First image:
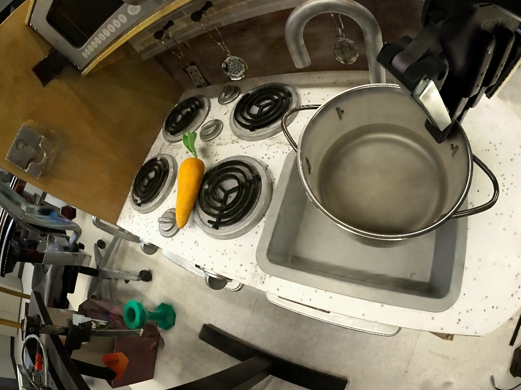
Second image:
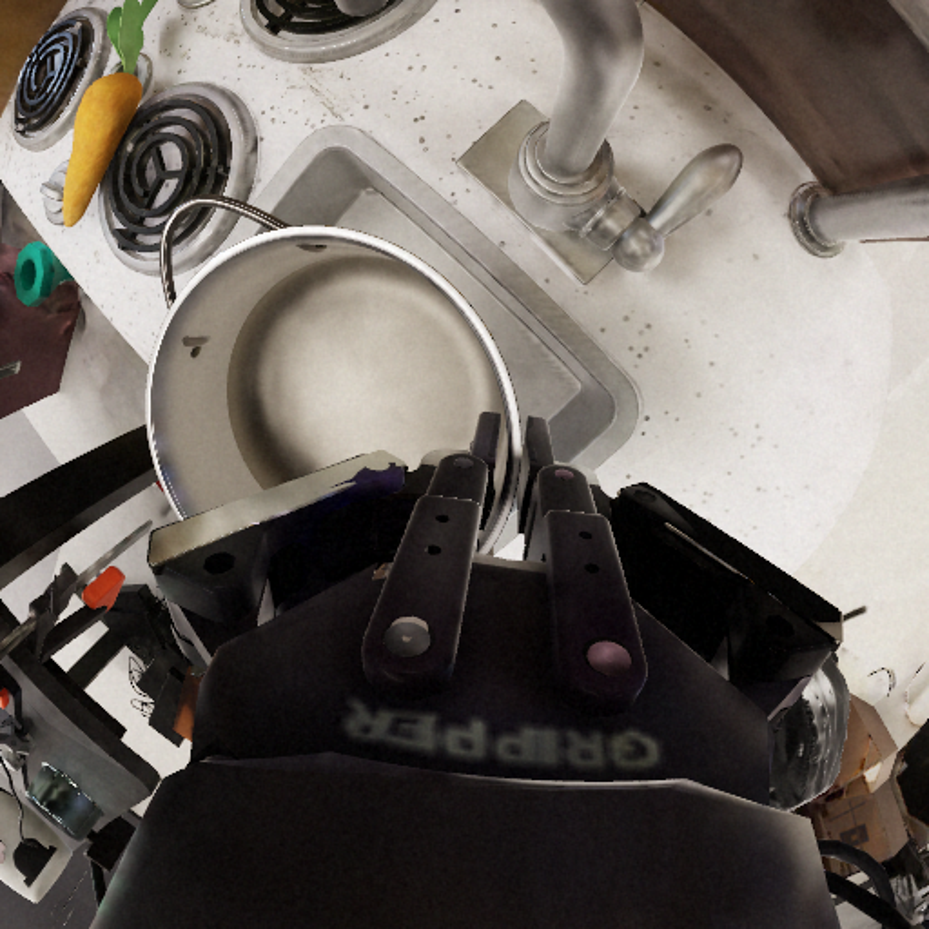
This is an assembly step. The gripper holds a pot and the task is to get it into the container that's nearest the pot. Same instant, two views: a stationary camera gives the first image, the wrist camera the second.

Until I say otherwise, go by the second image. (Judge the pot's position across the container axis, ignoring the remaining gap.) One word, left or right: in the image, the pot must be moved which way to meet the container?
left
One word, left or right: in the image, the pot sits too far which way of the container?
right
